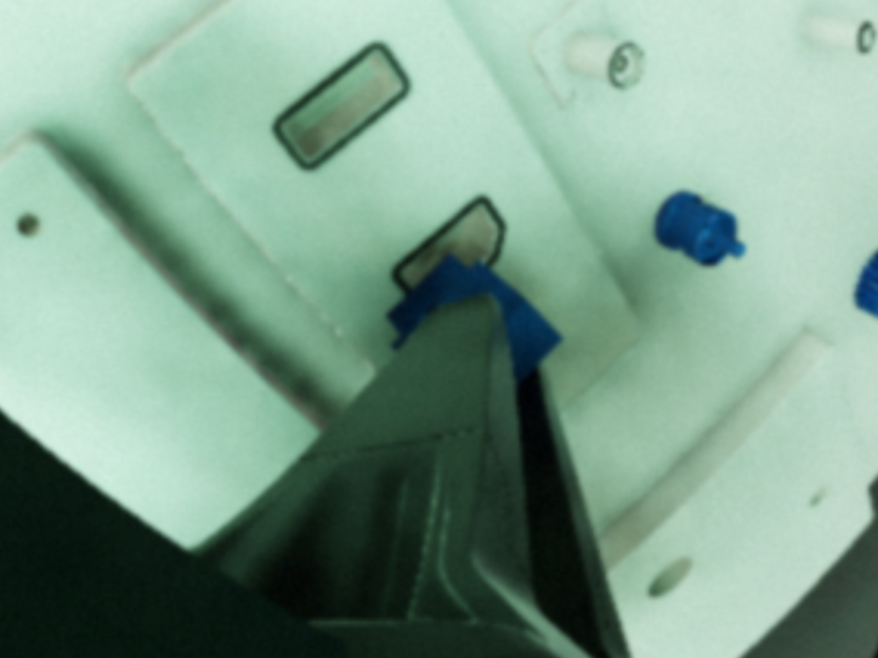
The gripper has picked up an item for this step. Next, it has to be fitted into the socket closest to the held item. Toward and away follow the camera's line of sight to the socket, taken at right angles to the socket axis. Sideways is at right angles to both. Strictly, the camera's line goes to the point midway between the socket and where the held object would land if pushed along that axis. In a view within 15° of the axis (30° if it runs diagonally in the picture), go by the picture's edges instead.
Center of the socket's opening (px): (455, 257)
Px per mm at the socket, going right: 5.4
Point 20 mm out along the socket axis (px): (510, 305)
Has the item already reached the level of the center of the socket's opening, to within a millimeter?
Yes
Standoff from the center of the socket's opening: 0 mm
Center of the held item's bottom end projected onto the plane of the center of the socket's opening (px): (429, 295)
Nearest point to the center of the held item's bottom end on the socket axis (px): (455, 257)
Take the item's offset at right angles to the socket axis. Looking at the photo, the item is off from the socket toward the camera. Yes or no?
No
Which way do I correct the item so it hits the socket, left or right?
right
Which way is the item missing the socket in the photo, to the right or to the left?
It's missing it to the left.
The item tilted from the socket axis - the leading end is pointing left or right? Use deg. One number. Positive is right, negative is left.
0
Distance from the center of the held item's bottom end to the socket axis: 9 mm
